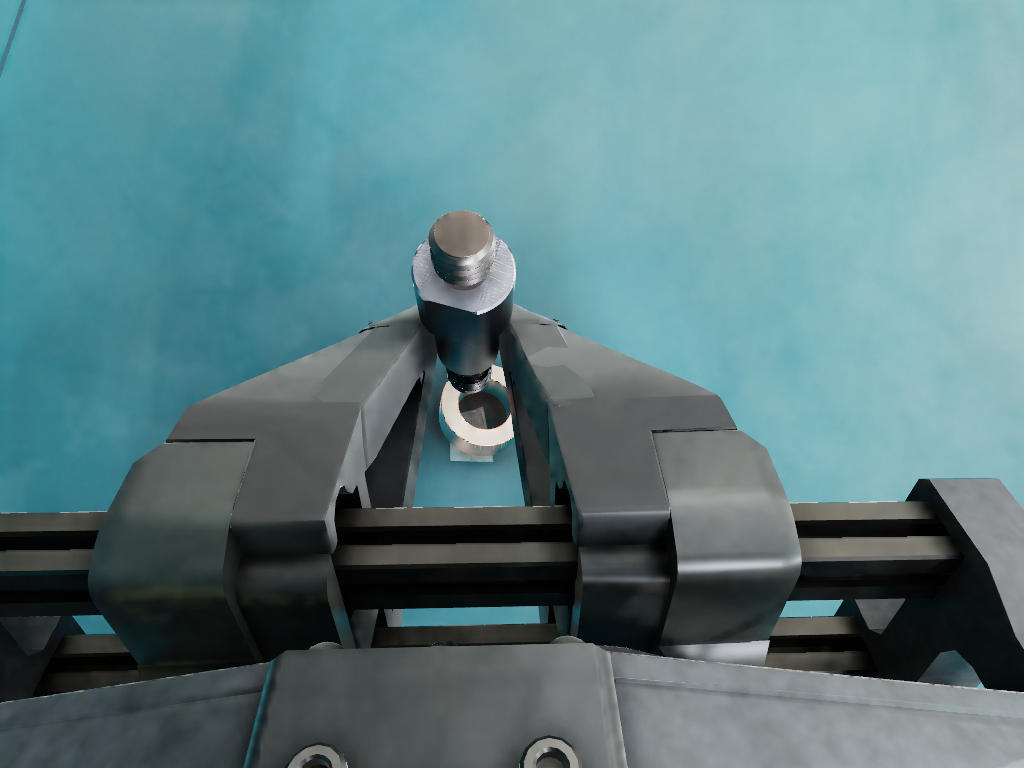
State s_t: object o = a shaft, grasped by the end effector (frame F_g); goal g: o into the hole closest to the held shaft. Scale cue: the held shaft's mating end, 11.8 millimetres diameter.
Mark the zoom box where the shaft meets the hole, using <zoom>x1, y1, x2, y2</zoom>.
<zoom>350, 270, 560, 480</zoom>
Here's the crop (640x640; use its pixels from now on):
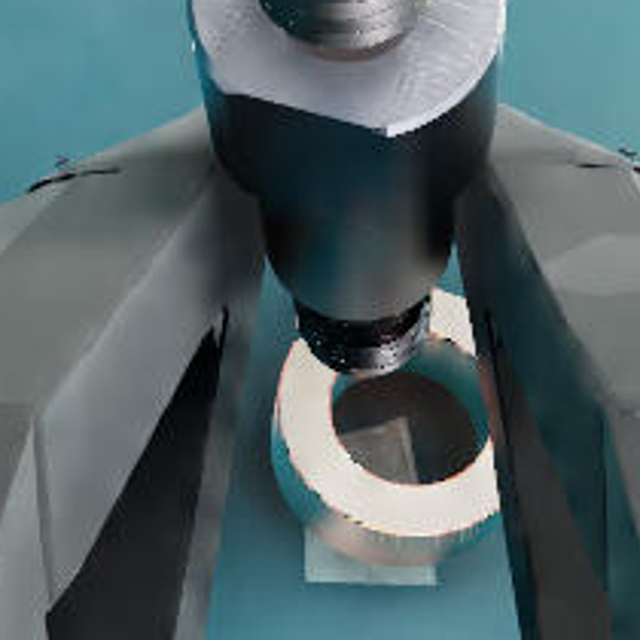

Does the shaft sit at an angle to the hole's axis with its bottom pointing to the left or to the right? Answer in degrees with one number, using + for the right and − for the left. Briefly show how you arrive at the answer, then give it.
Bottom at x=365, y=322
50 mm back along its center line: x=350, y=38
If it were straight, that would be at x=444, y=14
The difference has a component of 82.6 px to the left
At about 15.44 px/mm, that's 82.6 / 15.44 = 5.3 mm
Its top leans asin(5.3 / 50) = 6° that way, so its bottom points to the right
=> 6

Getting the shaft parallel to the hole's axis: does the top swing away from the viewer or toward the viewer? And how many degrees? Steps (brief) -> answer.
Bottom at x=365, y=322
50 mm back along its center line: x=350, y=38
If it were straight, that would be at x=444, y=14
The difference has a component of 46.9 px toward the viewer
At about 13.07 px/mm, that's 46.9 / 13.07 = 3.6 mm
Its top leans asin(3.6 / 50) = 4° that way, so its bottom points away from the viewer
=> away, 4°

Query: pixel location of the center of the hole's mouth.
x=412, y=406

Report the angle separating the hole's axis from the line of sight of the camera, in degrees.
23°

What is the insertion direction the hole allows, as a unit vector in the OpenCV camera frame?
[-0.16, 0.39, 0.91]

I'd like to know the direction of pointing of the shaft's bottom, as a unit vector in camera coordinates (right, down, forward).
[-0.04, 0.35, 0.93]

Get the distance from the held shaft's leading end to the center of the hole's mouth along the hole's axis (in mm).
11.1 mm

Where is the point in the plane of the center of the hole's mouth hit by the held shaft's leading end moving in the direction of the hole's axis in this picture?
x=353, y=370
